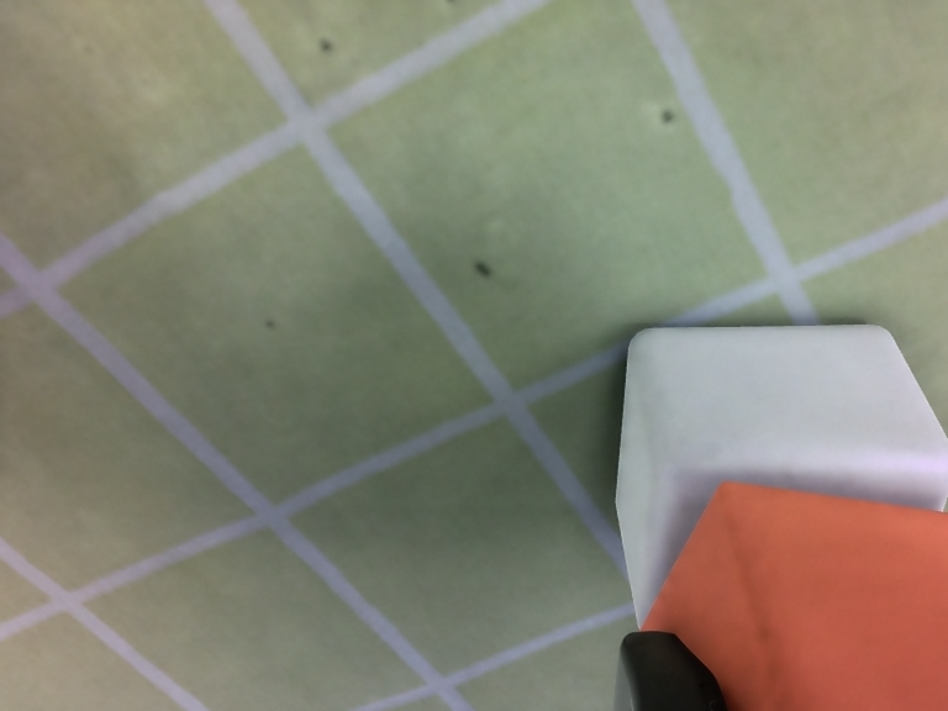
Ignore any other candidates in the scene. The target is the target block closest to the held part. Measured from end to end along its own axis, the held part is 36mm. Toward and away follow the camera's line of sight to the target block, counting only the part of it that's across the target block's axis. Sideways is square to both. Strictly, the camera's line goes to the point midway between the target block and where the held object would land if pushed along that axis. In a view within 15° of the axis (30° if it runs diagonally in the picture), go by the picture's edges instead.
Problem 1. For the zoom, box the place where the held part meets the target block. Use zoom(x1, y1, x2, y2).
zoom(428, 191, 948, 711)
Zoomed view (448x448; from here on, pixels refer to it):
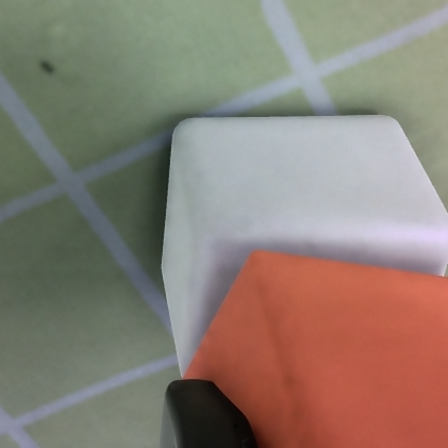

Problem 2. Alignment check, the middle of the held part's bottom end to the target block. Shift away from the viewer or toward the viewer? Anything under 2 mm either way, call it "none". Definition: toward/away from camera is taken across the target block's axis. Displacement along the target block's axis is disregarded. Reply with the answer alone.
none

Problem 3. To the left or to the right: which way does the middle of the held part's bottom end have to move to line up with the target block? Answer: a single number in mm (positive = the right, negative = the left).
-0.4

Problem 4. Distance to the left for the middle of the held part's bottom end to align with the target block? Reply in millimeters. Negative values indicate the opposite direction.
0.4

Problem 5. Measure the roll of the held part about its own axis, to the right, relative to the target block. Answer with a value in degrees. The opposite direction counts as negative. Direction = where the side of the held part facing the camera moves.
14

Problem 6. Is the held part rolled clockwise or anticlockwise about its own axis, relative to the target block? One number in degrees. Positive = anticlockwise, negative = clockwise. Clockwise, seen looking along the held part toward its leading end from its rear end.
-14

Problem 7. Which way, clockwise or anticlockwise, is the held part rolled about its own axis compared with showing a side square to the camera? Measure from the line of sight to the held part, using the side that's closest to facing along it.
Clockwise

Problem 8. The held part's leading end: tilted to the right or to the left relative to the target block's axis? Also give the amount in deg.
Right, 1°

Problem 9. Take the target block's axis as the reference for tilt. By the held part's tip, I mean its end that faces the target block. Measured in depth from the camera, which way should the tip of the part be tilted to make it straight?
Away from the camera

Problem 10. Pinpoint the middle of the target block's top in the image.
(314, 322)

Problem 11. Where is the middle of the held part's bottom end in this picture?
(327, 352)

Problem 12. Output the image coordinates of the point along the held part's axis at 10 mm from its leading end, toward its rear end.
(348, 419)

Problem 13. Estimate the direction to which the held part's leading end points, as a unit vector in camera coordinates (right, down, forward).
[-0.03, -0.66, 0.75]

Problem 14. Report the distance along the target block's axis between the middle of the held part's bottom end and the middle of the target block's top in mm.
5.8 mm

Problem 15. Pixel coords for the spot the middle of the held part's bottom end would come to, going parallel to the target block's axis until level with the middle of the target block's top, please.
(316, 319)

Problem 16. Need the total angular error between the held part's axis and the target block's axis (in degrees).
5°
